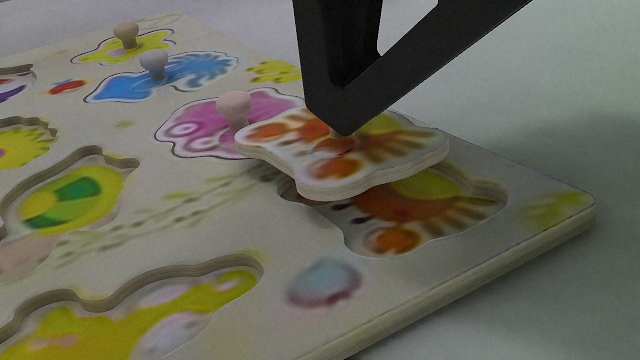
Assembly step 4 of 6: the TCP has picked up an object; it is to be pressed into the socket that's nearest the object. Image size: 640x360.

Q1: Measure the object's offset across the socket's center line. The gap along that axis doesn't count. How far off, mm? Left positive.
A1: 11.1 mm

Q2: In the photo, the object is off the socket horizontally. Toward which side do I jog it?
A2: The right side

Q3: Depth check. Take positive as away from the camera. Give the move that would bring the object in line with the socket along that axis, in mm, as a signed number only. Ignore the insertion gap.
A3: -14.9

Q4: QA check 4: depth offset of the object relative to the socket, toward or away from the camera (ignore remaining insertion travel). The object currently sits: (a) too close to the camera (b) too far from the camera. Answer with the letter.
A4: b
